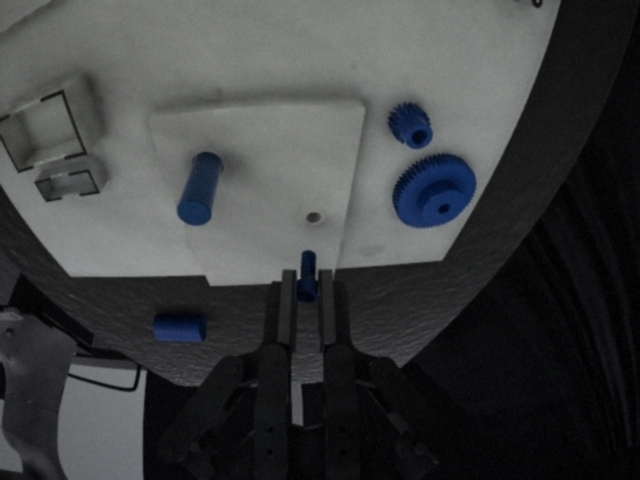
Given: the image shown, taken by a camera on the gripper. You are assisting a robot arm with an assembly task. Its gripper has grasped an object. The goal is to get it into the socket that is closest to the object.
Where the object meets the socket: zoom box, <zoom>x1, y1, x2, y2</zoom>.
<zoom>230, 180, 380, 330</zoom>
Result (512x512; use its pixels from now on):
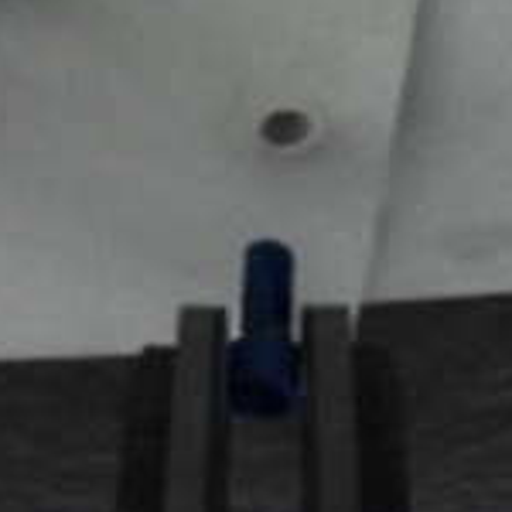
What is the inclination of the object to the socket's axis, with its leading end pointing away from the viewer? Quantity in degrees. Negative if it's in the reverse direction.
2
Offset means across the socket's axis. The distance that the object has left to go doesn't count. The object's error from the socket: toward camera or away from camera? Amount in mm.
Toward camera, 3.3 mm.
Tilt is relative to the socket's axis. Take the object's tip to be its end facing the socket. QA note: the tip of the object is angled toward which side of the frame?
Right
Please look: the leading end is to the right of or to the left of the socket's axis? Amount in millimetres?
5.6 mm left
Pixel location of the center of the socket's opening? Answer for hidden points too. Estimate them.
[285, 129]
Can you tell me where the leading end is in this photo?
[269, 254]
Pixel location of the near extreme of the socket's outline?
[283, 111]
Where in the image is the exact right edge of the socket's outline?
[310, 126]
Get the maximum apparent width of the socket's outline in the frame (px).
50
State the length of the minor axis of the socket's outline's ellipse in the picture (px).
34
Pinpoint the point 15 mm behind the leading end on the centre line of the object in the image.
[266, 333]
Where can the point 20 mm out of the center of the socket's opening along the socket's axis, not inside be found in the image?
[298, 214]
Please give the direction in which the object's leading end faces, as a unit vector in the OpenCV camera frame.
[0.01, -0.75, 0.66]
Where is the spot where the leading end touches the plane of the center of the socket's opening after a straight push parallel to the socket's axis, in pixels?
[253, 121]
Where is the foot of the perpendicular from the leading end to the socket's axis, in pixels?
[305, 261]
